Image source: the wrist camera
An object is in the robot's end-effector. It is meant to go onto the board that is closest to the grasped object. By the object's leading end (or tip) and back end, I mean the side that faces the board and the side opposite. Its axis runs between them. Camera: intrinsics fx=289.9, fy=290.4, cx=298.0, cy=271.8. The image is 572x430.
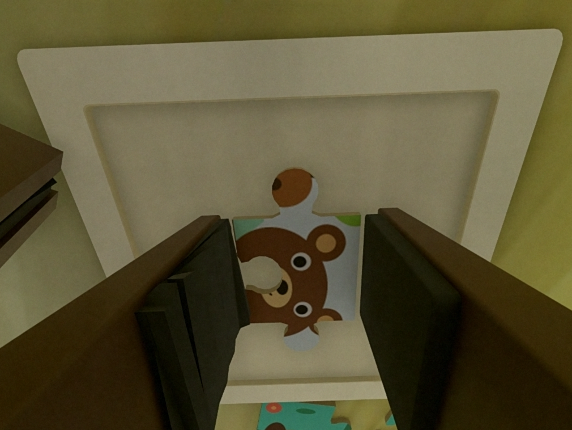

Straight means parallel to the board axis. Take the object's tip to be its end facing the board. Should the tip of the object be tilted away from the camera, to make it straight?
No
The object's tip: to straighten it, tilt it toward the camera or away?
Toward, by 2°.
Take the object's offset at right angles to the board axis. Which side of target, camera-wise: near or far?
Near.
